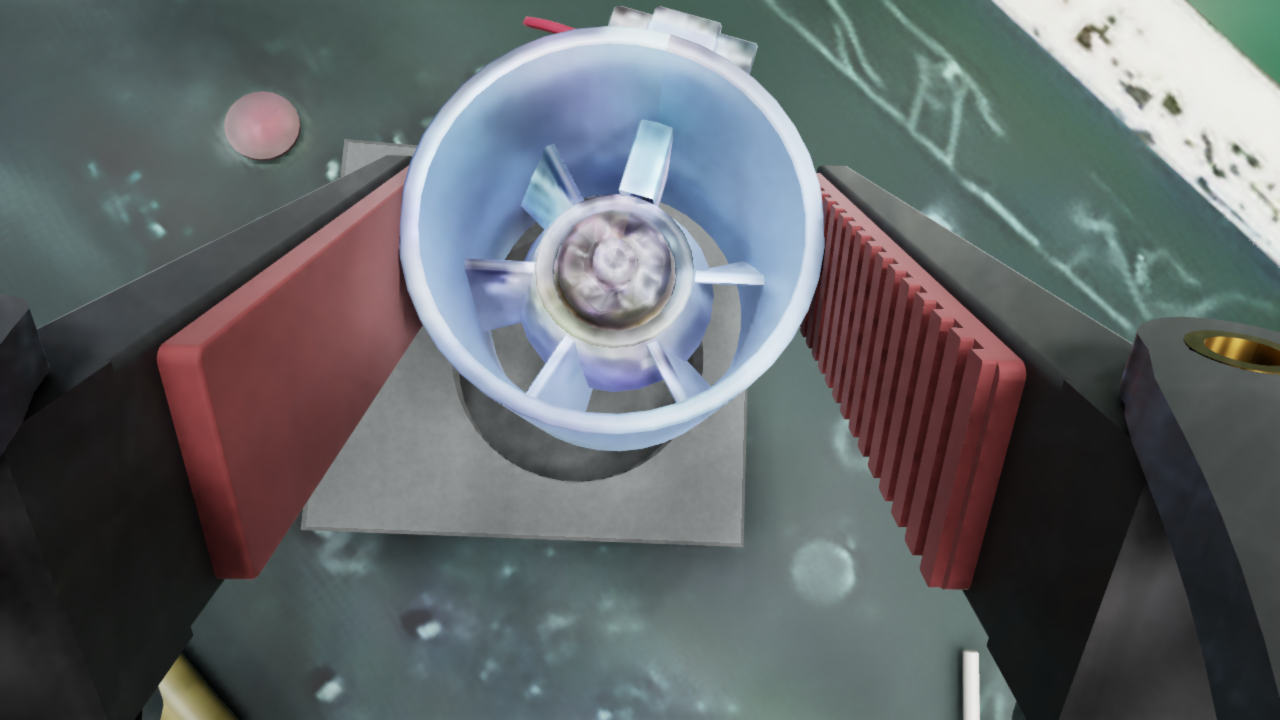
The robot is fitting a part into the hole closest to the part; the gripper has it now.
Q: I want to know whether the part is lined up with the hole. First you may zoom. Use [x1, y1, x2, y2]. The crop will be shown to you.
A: [330, 70, 890, 630]
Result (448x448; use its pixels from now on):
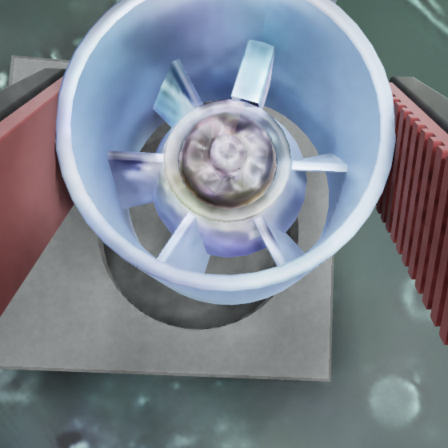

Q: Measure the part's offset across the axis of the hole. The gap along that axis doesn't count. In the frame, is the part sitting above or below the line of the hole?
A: Above

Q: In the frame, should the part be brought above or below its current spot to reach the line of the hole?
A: Below

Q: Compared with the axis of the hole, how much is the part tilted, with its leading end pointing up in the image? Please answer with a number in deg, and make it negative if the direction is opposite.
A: -1

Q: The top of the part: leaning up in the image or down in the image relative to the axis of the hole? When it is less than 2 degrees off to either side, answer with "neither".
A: neither

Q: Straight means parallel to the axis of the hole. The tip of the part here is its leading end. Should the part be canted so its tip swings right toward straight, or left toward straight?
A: Left

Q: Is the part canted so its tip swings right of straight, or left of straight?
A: Right
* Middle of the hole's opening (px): (199, 227)
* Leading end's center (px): (229, 194)
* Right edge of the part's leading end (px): (338, 195)
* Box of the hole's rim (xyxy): [97, 130, 298, 329]
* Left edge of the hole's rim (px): (97, 225)
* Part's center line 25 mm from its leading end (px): (228, 168)
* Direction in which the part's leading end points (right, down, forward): [-0.02, 0.17, 0.99]

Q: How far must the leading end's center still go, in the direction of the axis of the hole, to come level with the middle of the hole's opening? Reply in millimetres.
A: Unclear from nearly end-on: probably 25 to 44 mm. A look from the side would help.
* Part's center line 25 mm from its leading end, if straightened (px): (238, 170)
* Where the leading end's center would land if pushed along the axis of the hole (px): (221, 215)
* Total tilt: 5 degrees
